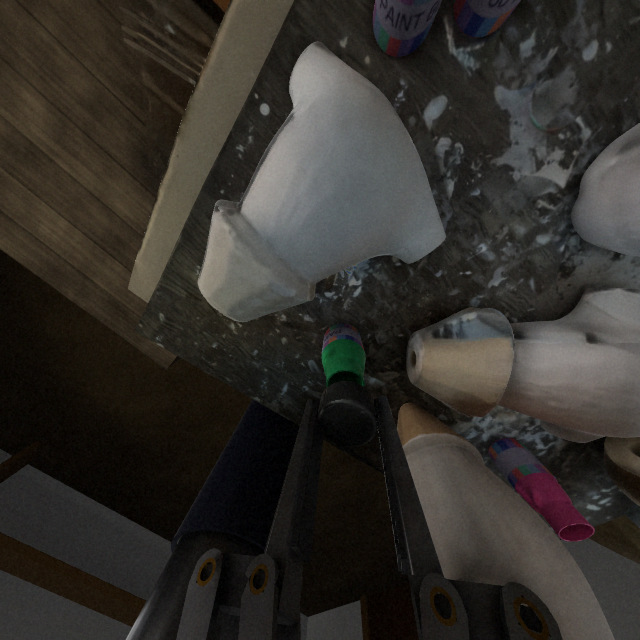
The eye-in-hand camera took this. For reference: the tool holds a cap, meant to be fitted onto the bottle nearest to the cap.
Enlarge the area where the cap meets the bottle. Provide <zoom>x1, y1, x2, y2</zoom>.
<zoom>300, 340, 400, 440</zoom>
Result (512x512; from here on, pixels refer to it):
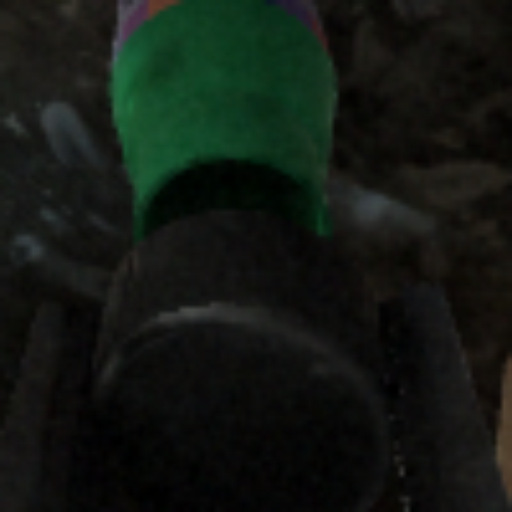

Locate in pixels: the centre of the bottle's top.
[232, 236]

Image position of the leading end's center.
[243, 325]

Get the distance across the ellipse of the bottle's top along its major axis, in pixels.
200

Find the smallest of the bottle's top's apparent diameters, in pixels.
162

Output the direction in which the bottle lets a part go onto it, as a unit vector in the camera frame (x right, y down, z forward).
[0.08, -0.33, 0.94]

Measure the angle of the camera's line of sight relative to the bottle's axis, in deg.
38

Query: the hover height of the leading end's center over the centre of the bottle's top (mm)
15

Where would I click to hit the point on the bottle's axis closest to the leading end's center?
[237, 312]

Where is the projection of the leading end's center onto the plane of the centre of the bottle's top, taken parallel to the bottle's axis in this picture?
[237, 249]

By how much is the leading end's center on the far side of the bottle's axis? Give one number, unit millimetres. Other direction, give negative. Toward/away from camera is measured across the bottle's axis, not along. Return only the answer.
2

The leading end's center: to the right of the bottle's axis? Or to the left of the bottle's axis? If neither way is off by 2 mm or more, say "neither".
neither

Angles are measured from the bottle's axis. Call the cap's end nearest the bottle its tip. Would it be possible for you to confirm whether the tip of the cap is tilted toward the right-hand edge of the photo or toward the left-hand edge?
It is tilted toward the right-hand edge.

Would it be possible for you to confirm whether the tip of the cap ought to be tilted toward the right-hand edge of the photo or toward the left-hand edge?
It ought to be tilted toward the left-hand edge.

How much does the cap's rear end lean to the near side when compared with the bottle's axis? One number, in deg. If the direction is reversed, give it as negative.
1
